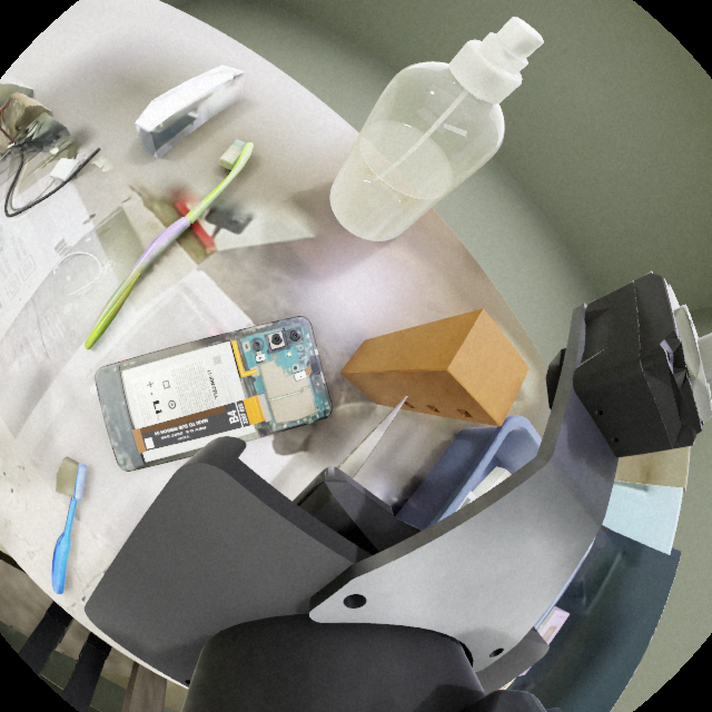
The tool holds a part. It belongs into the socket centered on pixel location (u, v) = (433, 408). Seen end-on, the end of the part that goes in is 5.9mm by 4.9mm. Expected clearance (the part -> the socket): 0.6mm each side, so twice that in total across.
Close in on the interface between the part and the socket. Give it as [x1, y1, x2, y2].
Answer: [340, 340, 460, 460]
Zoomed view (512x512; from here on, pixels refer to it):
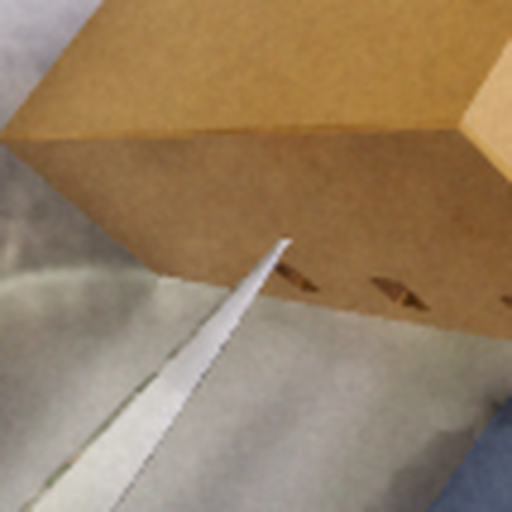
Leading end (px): (285, 239)
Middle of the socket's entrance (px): (398, 293)
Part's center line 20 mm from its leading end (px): (180, 373)
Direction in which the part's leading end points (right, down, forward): [0.63, -0.73, 0.26]
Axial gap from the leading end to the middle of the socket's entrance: 3 mm
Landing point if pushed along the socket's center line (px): (298, 219)
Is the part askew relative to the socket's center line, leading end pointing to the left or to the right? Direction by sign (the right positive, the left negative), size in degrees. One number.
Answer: 3
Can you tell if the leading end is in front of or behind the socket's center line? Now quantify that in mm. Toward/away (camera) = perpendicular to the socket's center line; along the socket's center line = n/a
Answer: 3 mm in front
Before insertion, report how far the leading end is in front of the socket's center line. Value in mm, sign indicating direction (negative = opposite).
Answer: 3
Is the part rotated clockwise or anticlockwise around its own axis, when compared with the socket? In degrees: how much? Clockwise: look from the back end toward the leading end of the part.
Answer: Can't tell exactly from this view: probably between 14° anticlockwise and 59° anticlockwise. I'd look again from closer, or from another side.
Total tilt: 3°
